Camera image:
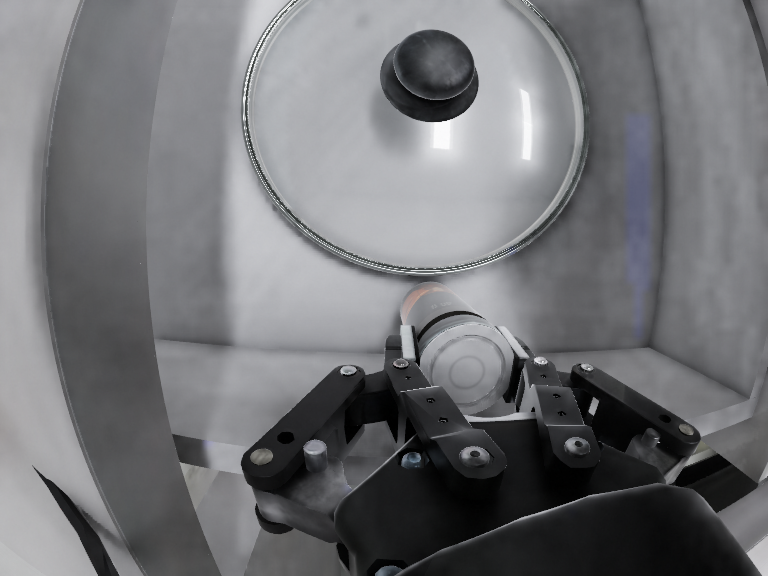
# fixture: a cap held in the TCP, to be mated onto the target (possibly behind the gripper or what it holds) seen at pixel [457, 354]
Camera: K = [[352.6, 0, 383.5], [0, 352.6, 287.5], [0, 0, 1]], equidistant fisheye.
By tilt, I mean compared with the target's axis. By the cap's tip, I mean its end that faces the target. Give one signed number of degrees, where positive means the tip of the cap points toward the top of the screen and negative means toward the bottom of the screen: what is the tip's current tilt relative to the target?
3
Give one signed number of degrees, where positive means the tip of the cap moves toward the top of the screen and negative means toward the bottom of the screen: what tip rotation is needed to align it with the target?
-3
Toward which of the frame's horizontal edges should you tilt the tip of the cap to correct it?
Toward the bottom edge
